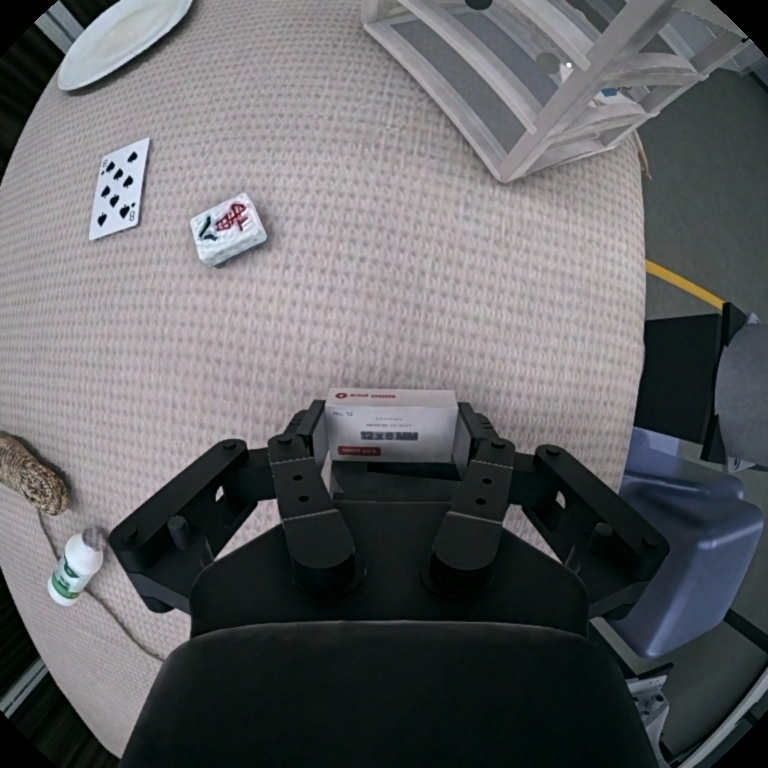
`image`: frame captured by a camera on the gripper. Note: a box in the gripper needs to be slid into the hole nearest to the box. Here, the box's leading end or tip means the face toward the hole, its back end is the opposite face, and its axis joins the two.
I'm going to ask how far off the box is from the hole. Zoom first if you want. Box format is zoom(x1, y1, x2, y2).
zoom(190, 280, 550, 640)
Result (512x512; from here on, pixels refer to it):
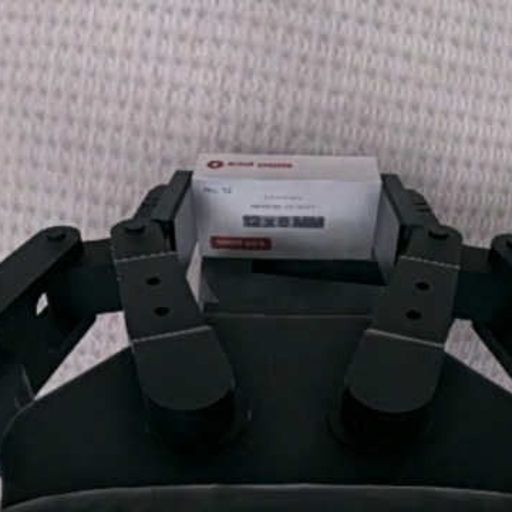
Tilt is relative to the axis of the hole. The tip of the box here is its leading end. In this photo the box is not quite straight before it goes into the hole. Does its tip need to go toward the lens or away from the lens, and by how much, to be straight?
Toward the lens, 11.6°
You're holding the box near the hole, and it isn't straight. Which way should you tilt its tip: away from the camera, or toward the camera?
toward
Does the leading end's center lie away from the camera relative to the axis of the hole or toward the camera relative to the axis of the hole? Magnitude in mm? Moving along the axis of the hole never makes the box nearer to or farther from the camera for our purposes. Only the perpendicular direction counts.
toward, 5 mm
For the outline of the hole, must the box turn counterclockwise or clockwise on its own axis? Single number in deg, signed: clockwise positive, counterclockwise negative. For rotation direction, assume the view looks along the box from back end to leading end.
-1.5
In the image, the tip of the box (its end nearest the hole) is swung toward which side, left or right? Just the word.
right
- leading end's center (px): (284, 244)
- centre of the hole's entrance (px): (333, 268)
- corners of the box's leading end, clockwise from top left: (205, 228), (364, 231), (370, 260), (198, 256)
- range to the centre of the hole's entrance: 17.2 cm
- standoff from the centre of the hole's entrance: 8 mm
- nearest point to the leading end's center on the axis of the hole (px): (338, 249)
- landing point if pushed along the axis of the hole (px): (281, 265)
